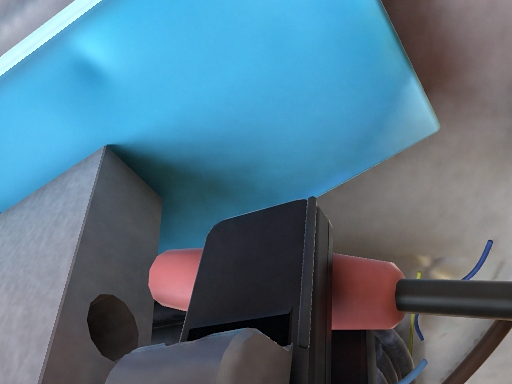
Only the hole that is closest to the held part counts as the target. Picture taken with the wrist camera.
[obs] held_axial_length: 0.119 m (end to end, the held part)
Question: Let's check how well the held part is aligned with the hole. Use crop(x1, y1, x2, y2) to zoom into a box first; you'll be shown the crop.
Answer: crop(50, 194, 240, 384)
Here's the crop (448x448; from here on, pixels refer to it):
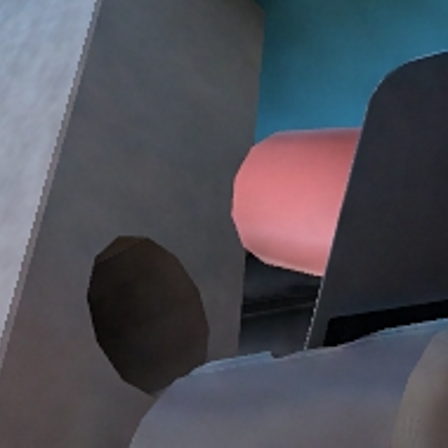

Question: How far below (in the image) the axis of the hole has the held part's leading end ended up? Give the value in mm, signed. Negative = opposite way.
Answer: -4.5

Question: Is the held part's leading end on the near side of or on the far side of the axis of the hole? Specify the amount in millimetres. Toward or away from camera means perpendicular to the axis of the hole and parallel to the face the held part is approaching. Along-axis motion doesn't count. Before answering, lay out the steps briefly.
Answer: Leading end at (268, 196), hole at (151, 314)
Gap along the axis ≈ 13.2 mm
Pushed straight in, it lands at (159, 254)
Its miss has a component of 32.0 px to the far side
Scale that way ≈ 7.05 px/mm
Offset = 32.0 / 7.05 = 4.5 mm
Answer: far side, 4.5 mm

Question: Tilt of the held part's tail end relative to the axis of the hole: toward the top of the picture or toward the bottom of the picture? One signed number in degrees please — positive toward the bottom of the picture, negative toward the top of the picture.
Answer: +21

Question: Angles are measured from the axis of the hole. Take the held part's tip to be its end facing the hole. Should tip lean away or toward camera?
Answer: toward

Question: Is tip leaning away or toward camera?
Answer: away
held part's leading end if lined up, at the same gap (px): (266, 255)
